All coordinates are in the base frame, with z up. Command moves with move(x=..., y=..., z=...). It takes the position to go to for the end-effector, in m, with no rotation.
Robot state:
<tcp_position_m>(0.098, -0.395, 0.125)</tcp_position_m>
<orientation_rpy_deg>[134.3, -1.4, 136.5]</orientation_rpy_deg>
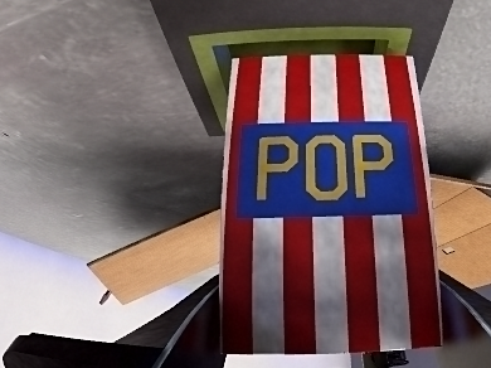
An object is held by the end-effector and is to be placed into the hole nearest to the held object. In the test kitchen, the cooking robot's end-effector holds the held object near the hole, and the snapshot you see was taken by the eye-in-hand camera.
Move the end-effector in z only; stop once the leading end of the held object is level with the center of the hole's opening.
move(x=0.098, y=-0.395, z=0.115)

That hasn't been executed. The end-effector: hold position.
move(x=0.098, y=-0.395, z=0.125)
